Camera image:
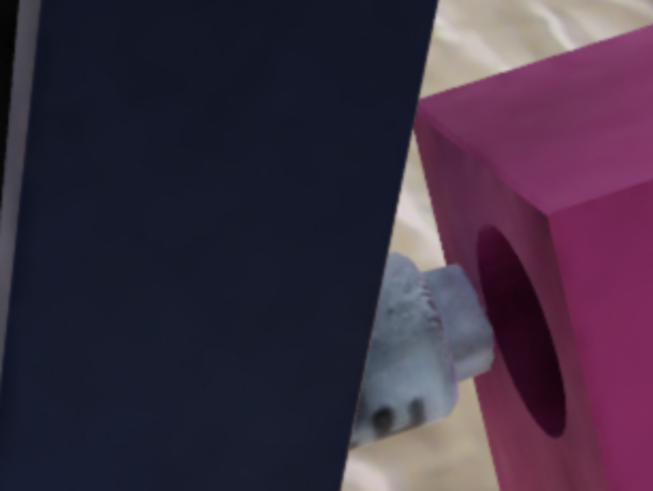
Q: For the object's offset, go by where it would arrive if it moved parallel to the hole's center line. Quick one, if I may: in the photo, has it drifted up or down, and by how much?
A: Up, 2.2 mm

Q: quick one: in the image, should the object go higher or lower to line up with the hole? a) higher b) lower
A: b

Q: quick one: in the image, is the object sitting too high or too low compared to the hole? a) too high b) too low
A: a

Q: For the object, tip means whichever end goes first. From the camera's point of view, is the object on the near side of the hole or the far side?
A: The far side.

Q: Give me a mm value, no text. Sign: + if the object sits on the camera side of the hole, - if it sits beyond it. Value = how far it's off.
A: -5.6
